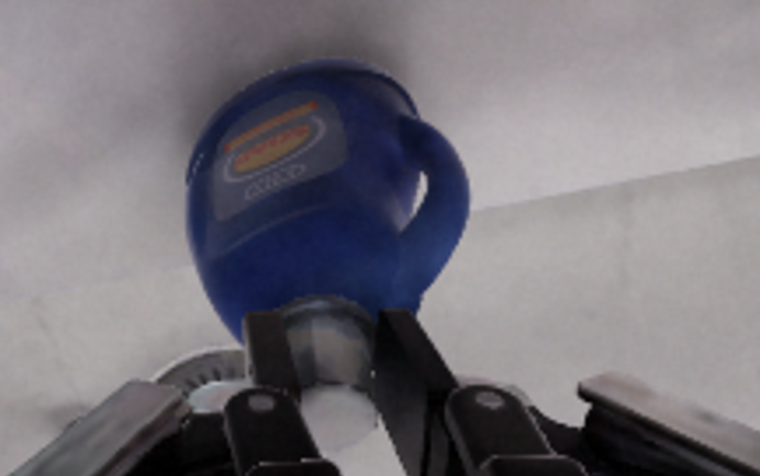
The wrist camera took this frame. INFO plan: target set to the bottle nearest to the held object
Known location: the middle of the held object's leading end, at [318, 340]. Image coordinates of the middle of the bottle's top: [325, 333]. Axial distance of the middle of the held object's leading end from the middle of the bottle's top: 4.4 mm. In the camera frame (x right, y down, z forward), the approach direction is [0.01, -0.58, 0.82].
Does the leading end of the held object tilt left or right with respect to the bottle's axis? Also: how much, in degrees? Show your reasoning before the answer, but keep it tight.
Leading end at [318, 340]
20 mm back along its center line: [326, 405]
If it were straight, that would be at [329, 405]
The difference has a component of 2.6 px left
At about 5.05 px/mm, that's 2.6 / 5.05 = 0.5 mm
Its tail end leans asin(0.5 / 20) = 1° that way, so its leading end points right
=> right, 1 degree
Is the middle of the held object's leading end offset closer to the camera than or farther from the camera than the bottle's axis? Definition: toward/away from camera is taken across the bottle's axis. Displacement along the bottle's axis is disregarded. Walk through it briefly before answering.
Leading end at [318, 340], bottle at [325, 333]
Gap along the axis ≈ 4.4 mm
Pushed straight on, it lands at [316, 327]
Its miss has a component of 6.6 px closer to the camera
Scale that way ≈ 3.42 px/mm
Offset = 6.6 / 3.42 = 1.9 mm
=> closer
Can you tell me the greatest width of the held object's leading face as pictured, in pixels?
120 px
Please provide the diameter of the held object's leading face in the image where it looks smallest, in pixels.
91 px
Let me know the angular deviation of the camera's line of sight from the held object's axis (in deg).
41 degrees
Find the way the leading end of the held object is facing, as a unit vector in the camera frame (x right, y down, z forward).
[0.04, -0.58, 0.82]
